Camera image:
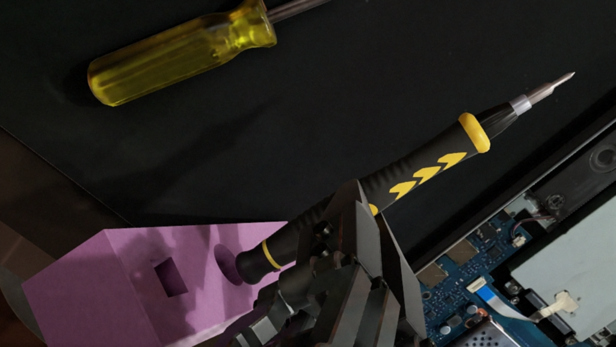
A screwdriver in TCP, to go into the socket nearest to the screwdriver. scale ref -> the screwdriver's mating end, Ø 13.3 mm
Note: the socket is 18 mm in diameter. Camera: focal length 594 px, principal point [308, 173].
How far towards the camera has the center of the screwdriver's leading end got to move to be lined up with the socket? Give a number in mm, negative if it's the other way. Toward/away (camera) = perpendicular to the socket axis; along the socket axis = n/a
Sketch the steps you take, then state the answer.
Leading end at [242, 272], socket at [228, 264]
Gap along the axis ≈ 5.0 mm
Pushed straight in, it lands at [231, 278]
Its miss has a component of 4.9 px towards the camera
Scale that way ≈ 1.09 px/mm
Offset = 4.9 / 1.09 = 4.5 mm
=> -4.5
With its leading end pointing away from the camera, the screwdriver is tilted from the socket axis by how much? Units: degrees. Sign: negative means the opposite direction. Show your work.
If it were straight, the screwdriver would be seen about 67° from end-on
It's seen about 66° from end-on
Its tail end leans 67 - 66 = 1° towards the camera, so its leading end points away from the camera
=> 1
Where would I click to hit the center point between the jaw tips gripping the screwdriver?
[359, 194]
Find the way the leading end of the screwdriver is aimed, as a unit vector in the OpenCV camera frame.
[-0.82, 0.52, 0.23]
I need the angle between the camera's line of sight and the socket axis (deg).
67 deg
